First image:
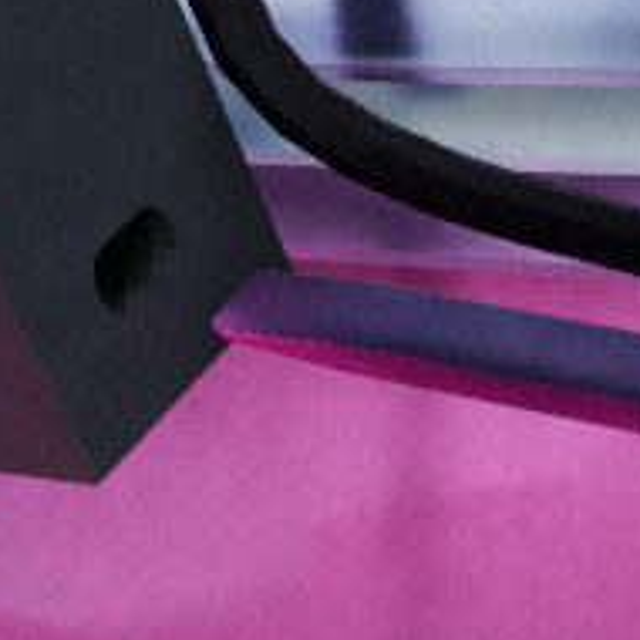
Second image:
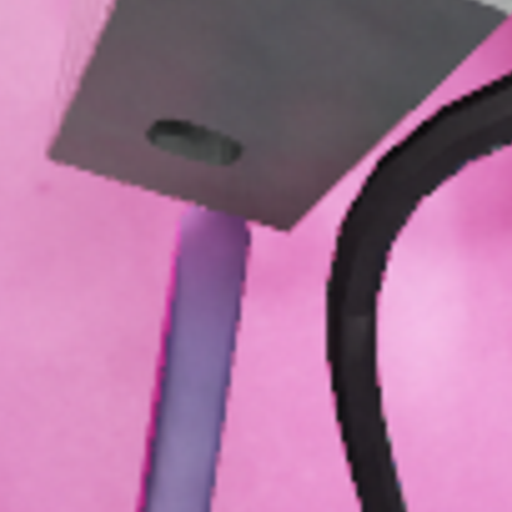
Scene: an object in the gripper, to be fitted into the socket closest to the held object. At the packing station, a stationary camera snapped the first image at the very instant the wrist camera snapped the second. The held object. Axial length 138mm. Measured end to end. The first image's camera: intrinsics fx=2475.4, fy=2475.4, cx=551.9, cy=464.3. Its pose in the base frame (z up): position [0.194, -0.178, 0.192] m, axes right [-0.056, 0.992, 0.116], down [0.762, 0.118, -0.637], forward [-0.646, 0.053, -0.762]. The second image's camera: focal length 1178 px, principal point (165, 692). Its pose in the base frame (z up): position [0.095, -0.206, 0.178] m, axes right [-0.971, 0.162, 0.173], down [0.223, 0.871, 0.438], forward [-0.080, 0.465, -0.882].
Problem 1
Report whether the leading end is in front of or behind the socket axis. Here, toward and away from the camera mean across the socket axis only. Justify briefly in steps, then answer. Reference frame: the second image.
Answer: The second image: leading end at (217, 212), socket at (194, 143)
The first image: leading end at (232, 301), socket at (136, 261)
Let g be the gap along the axis, d the offset away from the second image's camera, and s the offset to the right in the second image
s ≈ 3.0 mm
In the second image it looks 5.5 mm out along the axis: 0.88 g + 0.47 d - 0.01 s = 5.5
In the first image it looks 2.4 mm across the axis (down is positive): 0.61 d - 0.79 s = 2.4
Solving: g = 2.1 mm, d = 7.8 mm
So: Behind

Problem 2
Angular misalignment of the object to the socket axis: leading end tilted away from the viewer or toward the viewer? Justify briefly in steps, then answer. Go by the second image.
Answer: If it were straight, the object would be seen about 64° from end-on
It's seen about 76° from end-on
Its rear end leans 76 - 64 = 12° away from the viewer, so its leading end points toward the viewer
So: Toward

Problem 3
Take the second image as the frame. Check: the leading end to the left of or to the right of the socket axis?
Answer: Right
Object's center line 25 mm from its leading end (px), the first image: (544, 363)
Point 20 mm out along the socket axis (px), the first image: (361, 275)
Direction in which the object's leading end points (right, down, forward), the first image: [-0.90, -0.19, 0.39]
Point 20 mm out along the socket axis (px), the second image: (158, 364)
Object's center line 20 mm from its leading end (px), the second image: (185, 427)
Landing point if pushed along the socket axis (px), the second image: (220, 192)
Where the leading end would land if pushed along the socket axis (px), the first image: (211, 299)

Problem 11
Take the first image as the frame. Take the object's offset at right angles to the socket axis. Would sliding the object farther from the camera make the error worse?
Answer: Yes

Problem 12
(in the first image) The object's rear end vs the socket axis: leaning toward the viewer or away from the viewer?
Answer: Away
